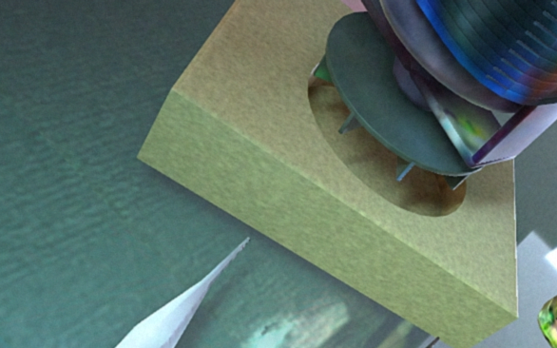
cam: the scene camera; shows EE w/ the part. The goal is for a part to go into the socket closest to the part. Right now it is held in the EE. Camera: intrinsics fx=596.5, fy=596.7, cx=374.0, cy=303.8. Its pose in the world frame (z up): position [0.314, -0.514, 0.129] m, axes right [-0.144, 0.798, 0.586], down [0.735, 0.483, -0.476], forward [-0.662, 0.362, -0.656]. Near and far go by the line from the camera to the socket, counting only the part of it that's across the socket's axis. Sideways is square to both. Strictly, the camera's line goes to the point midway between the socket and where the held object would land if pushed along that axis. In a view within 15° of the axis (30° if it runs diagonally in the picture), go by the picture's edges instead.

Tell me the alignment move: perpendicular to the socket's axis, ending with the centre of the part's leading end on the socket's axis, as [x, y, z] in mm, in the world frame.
[5.3, 2.0, 0.0]
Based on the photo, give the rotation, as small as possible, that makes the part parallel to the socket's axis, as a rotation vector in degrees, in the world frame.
[-4, -5, 0]
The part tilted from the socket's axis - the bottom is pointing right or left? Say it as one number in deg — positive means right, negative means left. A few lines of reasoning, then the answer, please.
Bottom at x=401, y=109
30 mm back along its center line: x=456, y=41
If it were straight, that would be at x=462, y=41
The difference has a component of 4.7 px left
At about 3.38 px/mm, that's 4.7 / 3.38 = 1.4 mm
Its tail end leans asin(1.4 / 30) = 3° that way, so its bottom points right
So: 3
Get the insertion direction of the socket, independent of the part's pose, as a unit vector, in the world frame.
[0.00, 0.00, -1.00]
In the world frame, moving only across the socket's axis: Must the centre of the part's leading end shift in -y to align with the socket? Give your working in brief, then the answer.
Move right ≈ 3.3 mm, along [0.27, 0.96, 0.00]
Move away from the camera ≈ -4.6 mm, along [-0.96, 0.27, 0.00]
y: 3.3 × 0.96 + -4.6 × 0.27 = 1.9 mm
So: No
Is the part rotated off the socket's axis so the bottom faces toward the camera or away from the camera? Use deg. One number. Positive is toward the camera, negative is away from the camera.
-6
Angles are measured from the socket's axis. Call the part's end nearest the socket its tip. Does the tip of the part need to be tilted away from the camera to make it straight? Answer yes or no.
no
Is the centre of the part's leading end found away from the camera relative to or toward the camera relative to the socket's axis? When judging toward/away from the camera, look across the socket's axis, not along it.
Away
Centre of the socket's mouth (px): x=392, y=134
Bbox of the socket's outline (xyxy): [308, 57, 465, 217]
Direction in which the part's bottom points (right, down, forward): [-0.51, 0.44, 0.74]
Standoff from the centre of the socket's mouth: 6.5 mm
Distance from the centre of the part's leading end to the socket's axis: 5.7 mm
